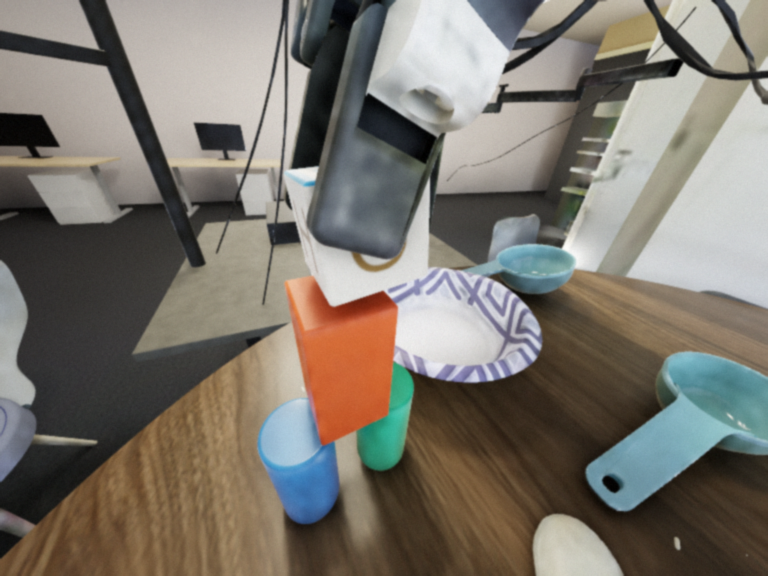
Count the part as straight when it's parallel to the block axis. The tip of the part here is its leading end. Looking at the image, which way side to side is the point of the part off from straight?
Right
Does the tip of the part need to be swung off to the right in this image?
No.
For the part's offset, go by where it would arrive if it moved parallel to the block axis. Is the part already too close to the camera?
No
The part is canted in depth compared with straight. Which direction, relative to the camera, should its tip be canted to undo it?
Away from the camera
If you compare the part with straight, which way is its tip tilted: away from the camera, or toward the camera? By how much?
Toward the camera, 1.7 degrees
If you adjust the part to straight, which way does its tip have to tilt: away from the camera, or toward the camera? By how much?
Away from the camera, 1.7 degrees
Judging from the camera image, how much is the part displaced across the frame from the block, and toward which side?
8.3 mm toward the right
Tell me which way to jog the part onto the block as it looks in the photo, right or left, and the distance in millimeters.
Left, 8.3 millimeters
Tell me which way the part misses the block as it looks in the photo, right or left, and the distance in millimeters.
Right, 8.3 millimeters
